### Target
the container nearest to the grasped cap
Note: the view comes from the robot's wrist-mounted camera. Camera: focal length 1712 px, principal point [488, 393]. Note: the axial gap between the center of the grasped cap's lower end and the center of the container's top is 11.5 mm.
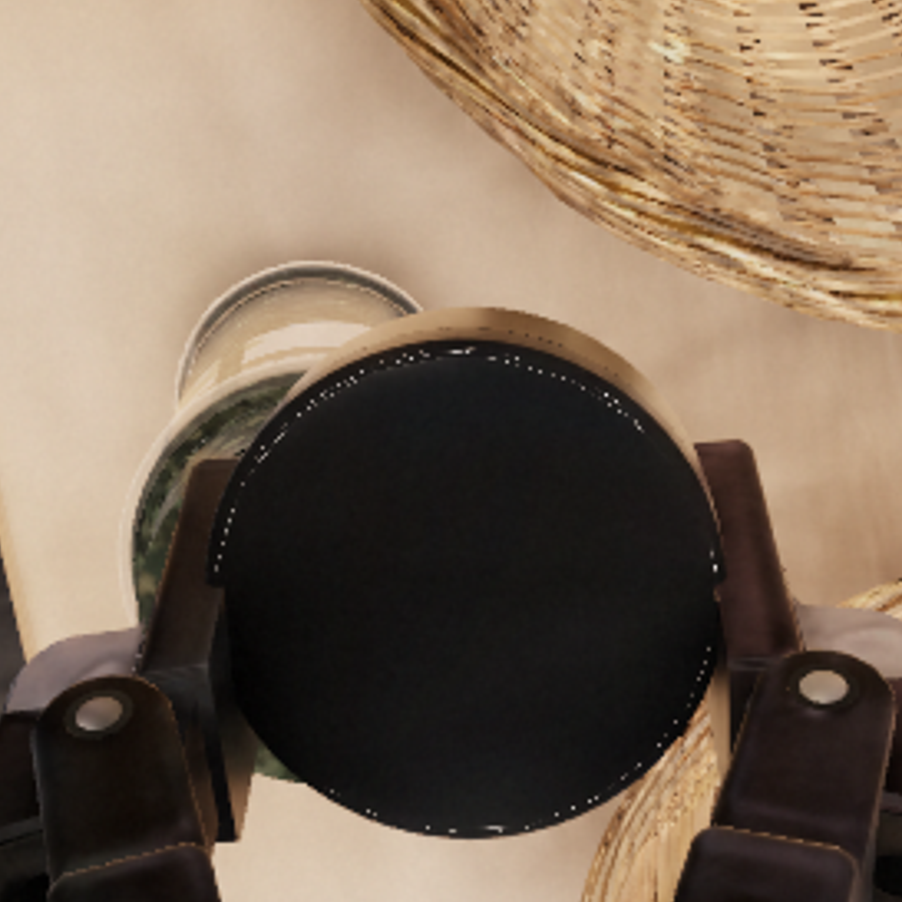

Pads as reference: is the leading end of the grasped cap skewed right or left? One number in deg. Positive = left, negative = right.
-1
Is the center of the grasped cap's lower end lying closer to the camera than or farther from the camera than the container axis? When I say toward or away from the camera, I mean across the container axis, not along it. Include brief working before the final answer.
Leading end at [474, 540], container at [324, 611]
Gap along the axis ≈ 11.5 mm
Pushed straight on, it lands at [464, 511]
Its miss has a component of 73.1 px closer to the camera
Scale that way ≈ 8.58 px/mm
Offset = 73.1 / 8.58 = 8.5 mm
Answer: Closer
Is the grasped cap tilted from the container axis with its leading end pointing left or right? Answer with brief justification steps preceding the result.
Leading end at [474, 540]
10 mm back along its center line: [469, 569]
If it were straight, that would be at [484, 569]
The difference has a component of 15.1 px left
At about 10.07 px/mm, that's 15.1 / 10.07 = 1.5 mm
Its tail end leans asin(1.5 / 10) = 9° that way, so its leading end points right
Answer: Right
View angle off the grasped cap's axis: 17°
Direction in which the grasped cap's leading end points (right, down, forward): [0.05, -0.20, 0.98]
